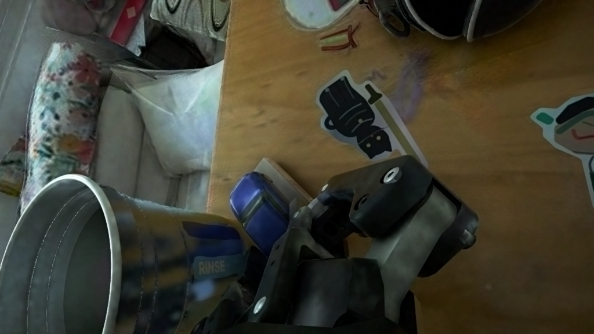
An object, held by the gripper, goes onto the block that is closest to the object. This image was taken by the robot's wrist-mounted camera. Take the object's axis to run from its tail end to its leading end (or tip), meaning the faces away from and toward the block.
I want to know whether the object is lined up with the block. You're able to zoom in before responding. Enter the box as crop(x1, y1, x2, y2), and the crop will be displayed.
crop(160, 74, 420, 334)
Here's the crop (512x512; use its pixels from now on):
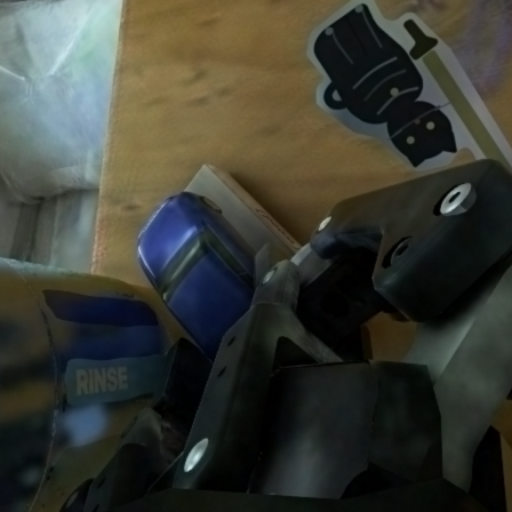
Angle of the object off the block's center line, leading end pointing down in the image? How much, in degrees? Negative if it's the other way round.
-1
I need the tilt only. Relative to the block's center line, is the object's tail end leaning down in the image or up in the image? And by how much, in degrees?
1° down
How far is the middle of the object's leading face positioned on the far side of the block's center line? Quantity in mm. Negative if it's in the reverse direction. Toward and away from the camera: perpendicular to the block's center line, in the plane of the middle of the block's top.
+1
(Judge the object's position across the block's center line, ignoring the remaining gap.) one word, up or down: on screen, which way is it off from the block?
down
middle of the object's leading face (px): (227, 282)
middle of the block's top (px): (247, 254)
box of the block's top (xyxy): [165, 161, 347, 364]
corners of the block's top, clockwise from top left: (204, 161), (347, 304), (297, 364), (165, 213)
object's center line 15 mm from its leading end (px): (200, 279)
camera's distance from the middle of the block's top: 20.2 cm
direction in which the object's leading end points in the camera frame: [0.48, 0.19, 0.86]
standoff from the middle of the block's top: 7 mm
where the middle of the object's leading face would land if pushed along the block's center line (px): (238, 283)
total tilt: 1°
